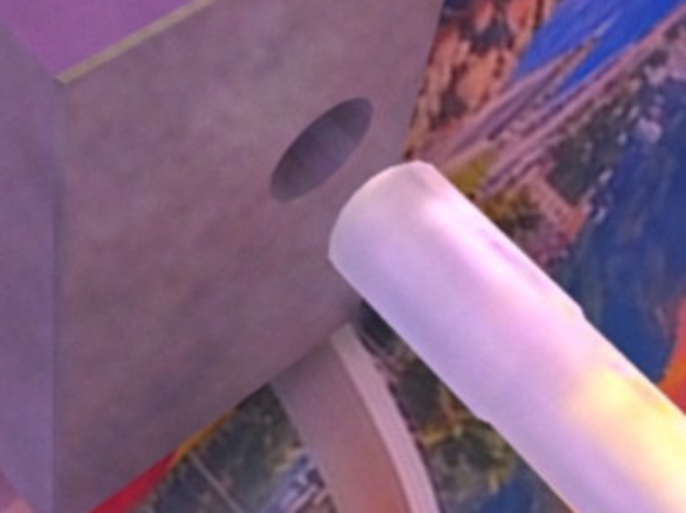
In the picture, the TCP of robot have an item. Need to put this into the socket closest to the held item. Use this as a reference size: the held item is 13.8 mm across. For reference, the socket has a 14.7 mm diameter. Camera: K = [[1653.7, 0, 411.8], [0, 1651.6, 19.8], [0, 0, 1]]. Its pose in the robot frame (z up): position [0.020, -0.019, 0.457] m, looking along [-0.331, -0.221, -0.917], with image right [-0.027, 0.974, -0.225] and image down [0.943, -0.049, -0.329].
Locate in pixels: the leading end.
(375, 208)
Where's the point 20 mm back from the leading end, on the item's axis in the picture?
(510, 343)
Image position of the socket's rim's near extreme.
(302, 130)
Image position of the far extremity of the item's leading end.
(397, 230)
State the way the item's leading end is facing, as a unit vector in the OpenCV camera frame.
[-0.64, -0.57, 0.52]
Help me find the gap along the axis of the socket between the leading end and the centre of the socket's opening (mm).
12.2
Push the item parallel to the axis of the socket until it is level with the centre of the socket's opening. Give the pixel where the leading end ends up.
(296, 129)
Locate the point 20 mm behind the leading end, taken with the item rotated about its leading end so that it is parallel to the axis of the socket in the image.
(517, 349)
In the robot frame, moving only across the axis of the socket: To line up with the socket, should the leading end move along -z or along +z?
-z
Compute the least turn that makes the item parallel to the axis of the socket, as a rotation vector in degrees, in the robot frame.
[-6, 6, 0]
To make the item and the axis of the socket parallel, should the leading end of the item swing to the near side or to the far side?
Near side
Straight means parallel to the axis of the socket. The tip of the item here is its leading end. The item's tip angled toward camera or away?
away
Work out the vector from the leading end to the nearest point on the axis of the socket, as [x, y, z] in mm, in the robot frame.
[-0.1, 0.1, -9.0]
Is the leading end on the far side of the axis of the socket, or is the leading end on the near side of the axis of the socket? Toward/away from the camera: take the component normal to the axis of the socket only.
Near side
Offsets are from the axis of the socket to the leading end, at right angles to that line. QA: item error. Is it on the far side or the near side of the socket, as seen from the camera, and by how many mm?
Near side, 9.0 mm
